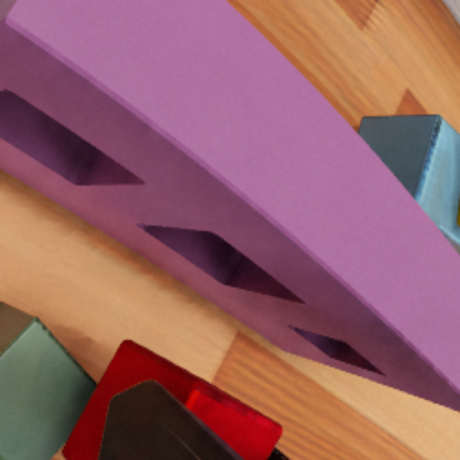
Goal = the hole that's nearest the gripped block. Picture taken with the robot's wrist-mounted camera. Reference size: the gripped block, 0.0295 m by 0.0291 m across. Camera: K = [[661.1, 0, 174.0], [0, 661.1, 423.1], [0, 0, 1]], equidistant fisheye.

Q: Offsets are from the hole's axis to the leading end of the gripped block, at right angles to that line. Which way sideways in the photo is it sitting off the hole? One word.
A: right
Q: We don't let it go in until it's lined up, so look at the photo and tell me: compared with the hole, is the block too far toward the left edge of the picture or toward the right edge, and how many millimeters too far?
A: Toward the right edge, 9 mm
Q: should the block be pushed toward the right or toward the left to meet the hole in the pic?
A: toward the left
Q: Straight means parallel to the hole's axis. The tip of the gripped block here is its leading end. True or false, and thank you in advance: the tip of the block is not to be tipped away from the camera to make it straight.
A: False
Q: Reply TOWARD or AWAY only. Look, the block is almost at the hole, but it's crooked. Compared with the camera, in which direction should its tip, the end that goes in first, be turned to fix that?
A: AWAY
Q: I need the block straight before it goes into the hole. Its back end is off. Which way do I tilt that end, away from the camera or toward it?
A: Toward the camera.
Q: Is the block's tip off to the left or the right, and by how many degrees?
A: The right, 2°
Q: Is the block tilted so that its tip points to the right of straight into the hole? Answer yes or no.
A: yes
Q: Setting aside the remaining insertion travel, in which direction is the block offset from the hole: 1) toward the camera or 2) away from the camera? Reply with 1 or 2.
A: 1
